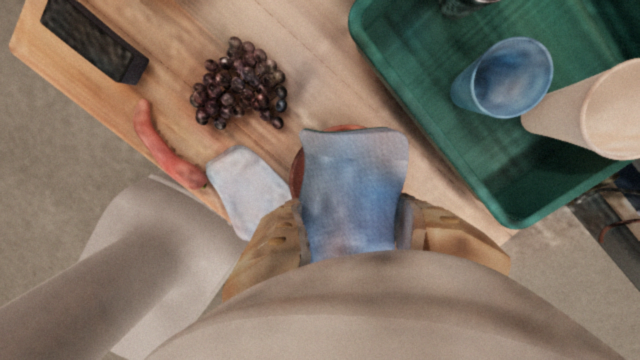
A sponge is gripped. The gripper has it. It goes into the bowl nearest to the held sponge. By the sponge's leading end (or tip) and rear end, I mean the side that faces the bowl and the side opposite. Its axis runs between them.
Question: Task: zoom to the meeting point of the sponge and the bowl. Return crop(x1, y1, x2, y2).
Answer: crop(240, 60, 520, 340)
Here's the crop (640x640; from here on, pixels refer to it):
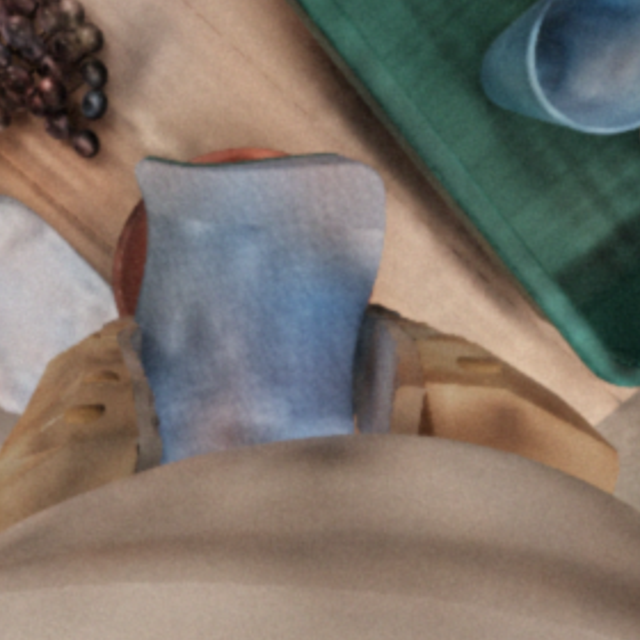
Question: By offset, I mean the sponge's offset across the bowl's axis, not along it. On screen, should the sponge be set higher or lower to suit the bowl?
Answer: lower
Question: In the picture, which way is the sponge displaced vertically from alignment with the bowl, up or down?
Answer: Up
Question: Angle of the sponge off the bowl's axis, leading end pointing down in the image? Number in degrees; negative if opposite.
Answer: -3
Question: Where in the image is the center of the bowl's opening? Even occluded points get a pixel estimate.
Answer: (240, 280)
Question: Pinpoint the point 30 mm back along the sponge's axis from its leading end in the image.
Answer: (249, 370)
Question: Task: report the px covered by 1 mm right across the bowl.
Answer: 1.7
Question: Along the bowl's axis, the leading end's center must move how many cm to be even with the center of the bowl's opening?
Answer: Can't tell exactly when looking along the axis: roughly 11.3 to 14.5 cm. A look from the side would settle it.
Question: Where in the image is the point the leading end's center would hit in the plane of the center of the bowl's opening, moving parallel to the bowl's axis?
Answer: (239, 255)
